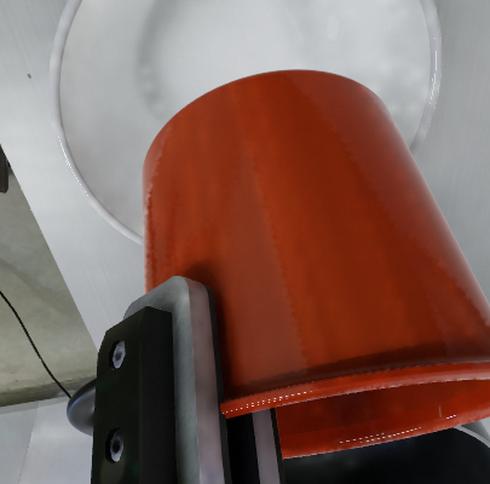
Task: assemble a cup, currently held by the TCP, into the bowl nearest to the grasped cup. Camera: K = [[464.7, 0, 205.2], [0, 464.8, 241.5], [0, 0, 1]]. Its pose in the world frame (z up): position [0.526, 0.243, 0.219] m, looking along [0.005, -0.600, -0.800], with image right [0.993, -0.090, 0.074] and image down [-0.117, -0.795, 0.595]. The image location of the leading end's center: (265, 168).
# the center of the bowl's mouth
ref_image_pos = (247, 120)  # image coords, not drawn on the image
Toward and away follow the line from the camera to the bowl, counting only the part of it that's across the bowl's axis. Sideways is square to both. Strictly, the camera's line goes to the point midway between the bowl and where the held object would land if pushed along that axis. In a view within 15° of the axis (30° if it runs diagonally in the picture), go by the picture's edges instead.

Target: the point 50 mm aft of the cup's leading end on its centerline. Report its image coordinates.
(301, 313)

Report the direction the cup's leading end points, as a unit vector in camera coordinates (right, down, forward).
[-0.12, -0.85, 0.52]

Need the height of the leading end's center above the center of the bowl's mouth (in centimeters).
1.84 cm

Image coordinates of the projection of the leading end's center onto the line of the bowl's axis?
(256, 143)

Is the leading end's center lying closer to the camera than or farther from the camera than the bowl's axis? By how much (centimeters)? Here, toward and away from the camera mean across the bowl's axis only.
farther, 0.92 cm

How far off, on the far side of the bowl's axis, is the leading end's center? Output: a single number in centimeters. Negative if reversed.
+0.92

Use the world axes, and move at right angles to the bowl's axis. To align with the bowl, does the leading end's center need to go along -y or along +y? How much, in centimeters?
+y, 0.88 cm

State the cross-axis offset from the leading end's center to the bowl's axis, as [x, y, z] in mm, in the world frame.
[-2.6, 8.8, 0.0]

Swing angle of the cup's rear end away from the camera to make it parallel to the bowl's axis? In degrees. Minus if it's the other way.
-21.2

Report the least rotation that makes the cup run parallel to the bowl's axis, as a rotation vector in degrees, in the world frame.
[-22, -1, 0]

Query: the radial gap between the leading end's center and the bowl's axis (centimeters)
0.92 cm
